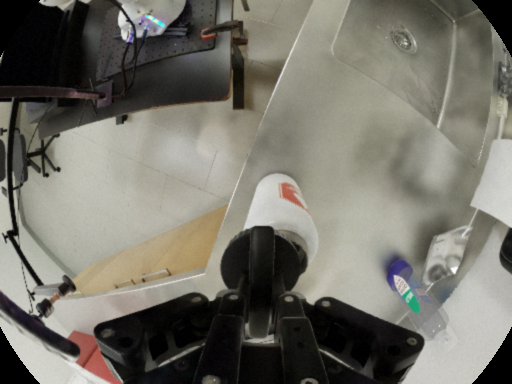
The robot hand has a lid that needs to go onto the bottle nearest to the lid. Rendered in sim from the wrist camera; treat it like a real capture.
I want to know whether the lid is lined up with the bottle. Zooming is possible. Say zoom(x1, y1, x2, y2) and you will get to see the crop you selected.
zoom(200, 120, 410, 330)
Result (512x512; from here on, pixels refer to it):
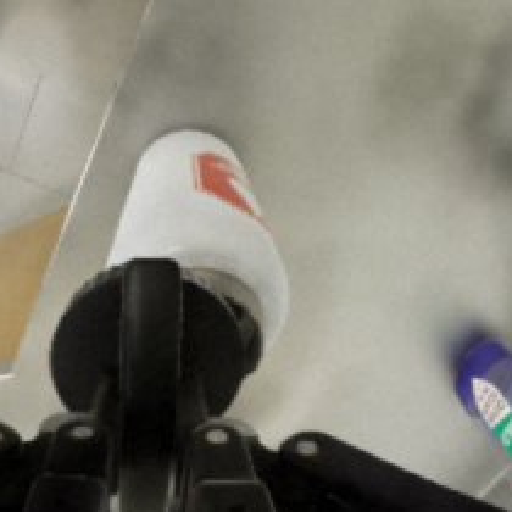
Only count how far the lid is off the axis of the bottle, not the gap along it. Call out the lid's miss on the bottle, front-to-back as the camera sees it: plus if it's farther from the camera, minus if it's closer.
-8.9 mm
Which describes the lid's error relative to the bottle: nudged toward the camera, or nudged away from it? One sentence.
It's nudged toward the camera.
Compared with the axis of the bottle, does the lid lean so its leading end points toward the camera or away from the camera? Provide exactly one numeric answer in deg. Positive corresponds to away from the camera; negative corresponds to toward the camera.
15
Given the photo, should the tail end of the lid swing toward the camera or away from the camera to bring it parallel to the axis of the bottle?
Away
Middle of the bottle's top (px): (196, 349)
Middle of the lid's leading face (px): (147, 345)
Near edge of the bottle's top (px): (200, 289)
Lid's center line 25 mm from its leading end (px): (147, 373)
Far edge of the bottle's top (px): (192, 400)
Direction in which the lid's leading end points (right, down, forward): [0.01, -0.03, 1.00]
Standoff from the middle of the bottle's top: 10.1 mm
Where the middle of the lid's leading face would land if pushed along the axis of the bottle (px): (148, 330)
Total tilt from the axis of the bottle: 15°
